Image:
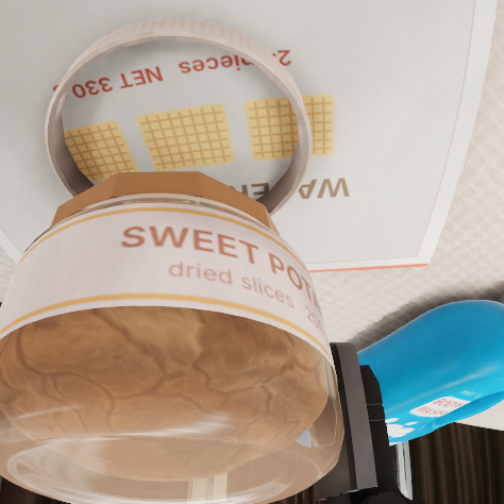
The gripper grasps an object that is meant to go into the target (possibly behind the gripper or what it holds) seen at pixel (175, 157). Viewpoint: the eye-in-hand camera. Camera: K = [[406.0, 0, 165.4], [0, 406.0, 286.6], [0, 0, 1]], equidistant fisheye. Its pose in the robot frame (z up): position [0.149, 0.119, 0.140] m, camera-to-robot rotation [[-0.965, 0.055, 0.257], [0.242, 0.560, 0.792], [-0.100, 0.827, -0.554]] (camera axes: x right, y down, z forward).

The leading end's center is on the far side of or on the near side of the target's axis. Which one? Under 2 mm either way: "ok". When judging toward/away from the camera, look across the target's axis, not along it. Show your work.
Leading end at (163, 275), target at (175, 157)
Gap along the axis ≈ 28.3 mm
Pushed straight in, it lands at (171, 209)
Its miss has a component of 51.8 px to the far side
Scale that way ≈ 2.27 px/mm
Offset = 51.8 / 2.27 = 22.8 mm
Answer: Far side

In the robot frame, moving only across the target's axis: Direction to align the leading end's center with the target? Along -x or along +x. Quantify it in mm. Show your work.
Move right ≈ -1.0 mm, along [-0.95, 0.32, 0.00]
Move to the far side ≈ -22.8 mm, along [0.32, 0.95, 0.00]
x: -1.0 × -0.95 + -22.8 × 0.32 = -6.3 mm
Answer: -x, 6.3 mm

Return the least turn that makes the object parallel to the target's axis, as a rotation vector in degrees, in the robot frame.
[-6, 6, 0]

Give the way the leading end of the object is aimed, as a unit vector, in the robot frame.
[0.10, 0.11, -0.99]

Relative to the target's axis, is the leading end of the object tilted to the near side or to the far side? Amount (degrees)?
Far side, 8°

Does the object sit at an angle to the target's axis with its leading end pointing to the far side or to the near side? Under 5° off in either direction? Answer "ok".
Far side

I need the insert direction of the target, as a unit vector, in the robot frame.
[0.00, 0.00, -1.00]

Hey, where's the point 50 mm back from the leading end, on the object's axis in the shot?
(156, 434)

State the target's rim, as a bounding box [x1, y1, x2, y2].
[52, 41, 301, 239]

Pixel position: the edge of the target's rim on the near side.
(191, 39)

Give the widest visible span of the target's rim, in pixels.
250 px

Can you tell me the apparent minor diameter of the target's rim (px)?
198 px

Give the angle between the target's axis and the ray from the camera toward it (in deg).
38°

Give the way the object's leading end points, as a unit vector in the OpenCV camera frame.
[0.03, -0.75, 0.66]

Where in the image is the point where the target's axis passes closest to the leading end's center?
(166, 224)

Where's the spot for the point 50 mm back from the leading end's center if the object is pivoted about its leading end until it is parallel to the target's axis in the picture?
(142, 440)
